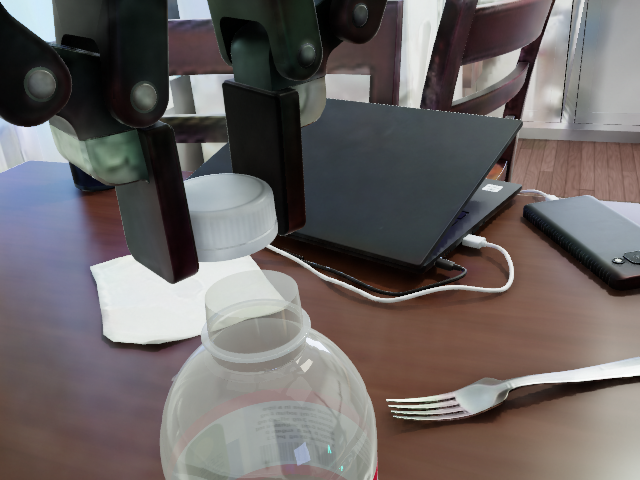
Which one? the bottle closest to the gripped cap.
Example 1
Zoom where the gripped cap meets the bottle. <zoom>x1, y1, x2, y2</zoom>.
<zoom>150, 170, 380, 400</zoom>
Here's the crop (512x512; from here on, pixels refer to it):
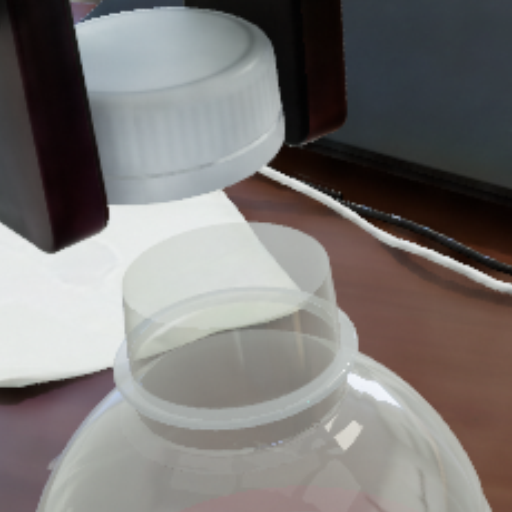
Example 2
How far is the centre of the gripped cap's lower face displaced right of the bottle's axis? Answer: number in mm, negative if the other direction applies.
-5.6
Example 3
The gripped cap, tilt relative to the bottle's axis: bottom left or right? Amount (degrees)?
0.4 degrees left
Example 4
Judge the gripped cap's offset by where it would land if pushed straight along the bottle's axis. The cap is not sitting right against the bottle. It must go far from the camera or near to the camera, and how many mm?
Near to the camera, by 1.7 mm.
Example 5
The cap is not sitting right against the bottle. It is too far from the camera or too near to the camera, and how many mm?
Too far from the camera, by 1.7 mm.
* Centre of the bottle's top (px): [225, 271]
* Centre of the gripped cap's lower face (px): [158, 145]
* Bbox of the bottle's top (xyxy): [119, 221, 329, 329]
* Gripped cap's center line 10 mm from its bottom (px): [147, 63]
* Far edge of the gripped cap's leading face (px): [153, 94]
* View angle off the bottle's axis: 60.3 degrees
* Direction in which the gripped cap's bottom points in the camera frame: [0.05, 0.89, 0.45]
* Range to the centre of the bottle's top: 16.8 cm
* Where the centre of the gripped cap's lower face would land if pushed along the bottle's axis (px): [176, 271]
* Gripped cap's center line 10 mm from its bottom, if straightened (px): [146, 63]
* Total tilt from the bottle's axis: 1.5 degrees
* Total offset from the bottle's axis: 5.9 mm
